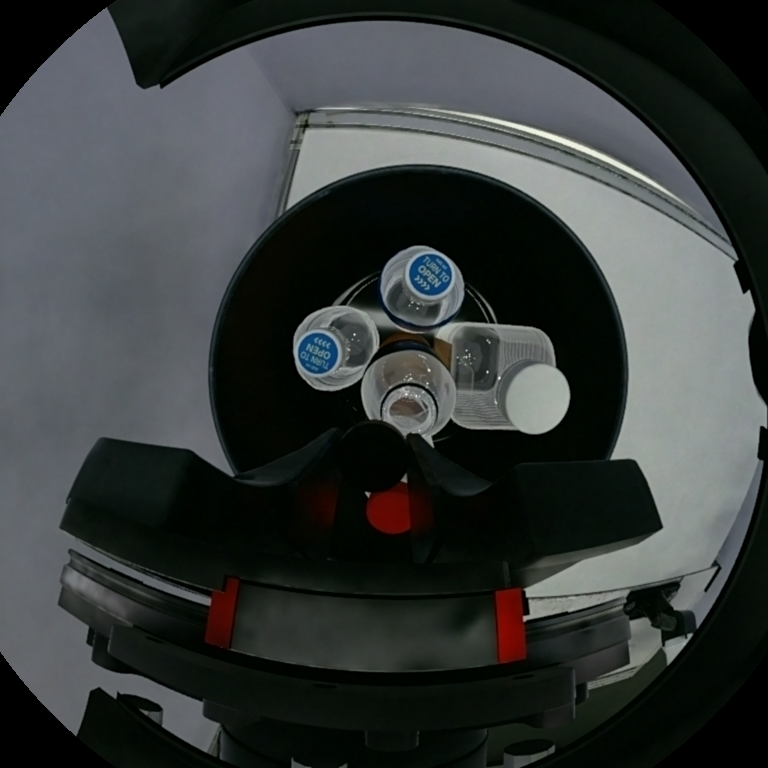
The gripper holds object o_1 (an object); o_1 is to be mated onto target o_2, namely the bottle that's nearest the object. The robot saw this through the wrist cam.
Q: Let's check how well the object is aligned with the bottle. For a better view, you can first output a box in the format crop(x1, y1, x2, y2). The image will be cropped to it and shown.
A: crop(270, 340, 440, 510)
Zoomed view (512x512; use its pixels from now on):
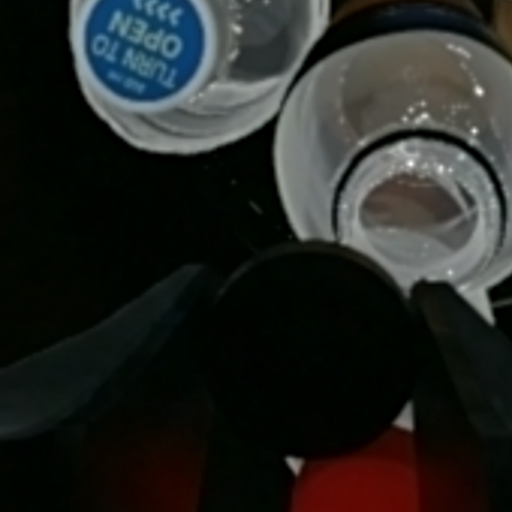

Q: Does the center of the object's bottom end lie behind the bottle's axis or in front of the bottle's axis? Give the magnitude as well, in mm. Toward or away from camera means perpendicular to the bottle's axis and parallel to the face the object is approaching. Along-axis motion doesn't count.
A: 11.9 mm behind

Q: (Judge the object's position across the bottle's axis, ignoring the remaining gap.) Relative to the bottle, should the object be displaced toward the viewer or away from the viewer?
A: Toward the viewer

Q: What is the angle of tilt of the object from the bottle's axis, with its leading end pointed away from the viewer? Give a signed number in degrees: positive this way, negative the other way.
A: 9

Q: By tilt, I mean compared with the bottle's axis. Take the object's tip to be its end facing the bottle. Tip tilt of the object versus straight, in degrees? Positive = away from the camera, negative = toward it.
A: +9°
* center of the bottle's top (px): [419, 235]
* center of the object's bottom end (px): [312, 340]
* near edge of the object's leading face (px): [325, 238]
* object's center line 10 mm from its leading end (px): [309, 358]
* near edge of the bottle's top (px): [430, 160]
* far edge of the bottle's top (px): [408, 306]
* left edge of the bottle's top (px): [343, 225]
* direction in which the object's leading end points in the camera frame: [0.00, -0.04, 1.00]
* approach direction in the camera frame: [0.07, -0.18, 0.98]
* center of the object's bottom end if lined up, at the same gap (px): [419, 276]
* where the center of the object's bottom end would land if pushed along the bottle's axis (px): [325, 292]
